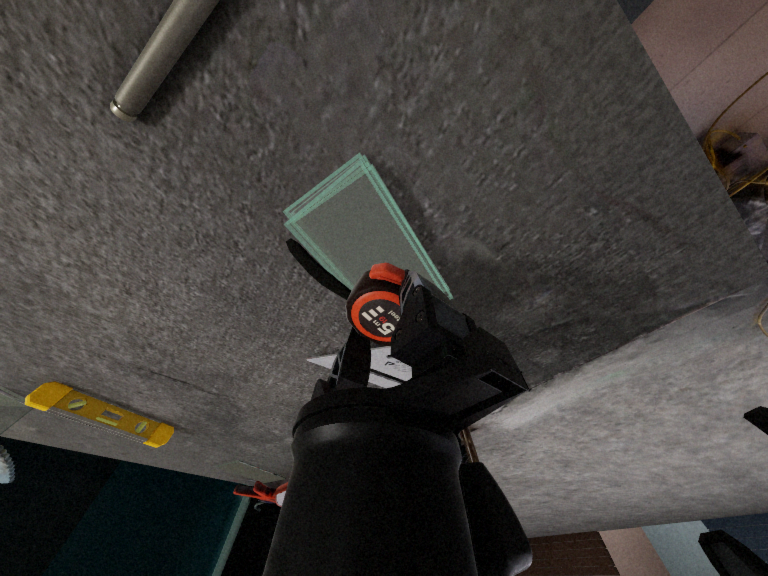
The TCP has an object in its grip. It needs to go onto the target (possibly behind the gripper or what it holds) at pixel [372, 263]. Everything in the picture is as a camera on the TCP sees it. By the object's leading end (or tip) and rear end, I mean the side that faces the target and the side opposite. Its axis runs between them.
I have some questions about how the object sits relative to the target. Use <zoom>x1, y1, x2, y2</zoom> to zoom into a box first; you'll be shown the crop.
<zoom>160, 70, 450, 360</zoom>
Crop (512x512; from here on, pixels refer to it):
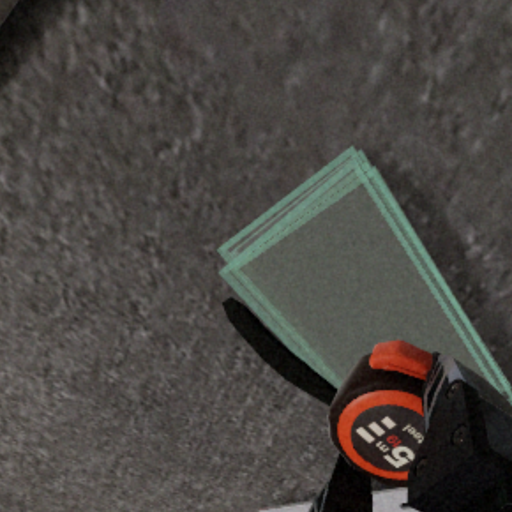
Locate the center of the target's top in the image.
(375, 342)
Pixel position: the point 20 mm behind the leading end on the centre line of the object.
(334, 396)
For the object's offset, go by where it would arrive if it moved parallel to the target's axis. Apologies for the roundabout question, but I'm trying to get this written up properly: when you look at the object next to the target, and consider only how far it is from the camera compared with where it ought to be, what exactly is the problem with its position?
It's too far from the camera
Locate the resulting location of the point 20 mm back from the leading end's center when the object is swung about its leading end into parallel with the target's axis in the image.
(339, 399)
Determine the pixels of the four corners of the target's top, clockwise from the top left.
(213, 268), (355, 158), (507, 402), (387, 454)
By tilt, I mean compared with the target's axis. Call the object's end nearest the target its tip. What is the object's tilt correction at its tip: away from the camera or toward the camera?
The tip needs 1.8° toward the camera.
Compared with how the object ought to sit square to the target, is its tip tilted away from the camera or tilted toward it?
Away from the camera
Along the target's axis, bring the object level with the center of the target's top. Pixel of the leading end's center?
(350, 351)
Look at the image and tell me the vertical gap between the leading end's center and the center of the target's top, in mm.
23
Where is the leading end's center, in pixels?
(345, 374)
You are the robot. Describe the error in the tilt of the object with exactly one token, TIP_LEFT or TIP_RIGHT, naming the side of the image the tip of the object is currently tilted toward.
TIP_RIGHT
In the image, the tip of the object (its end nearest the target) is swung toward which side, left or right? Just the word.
right
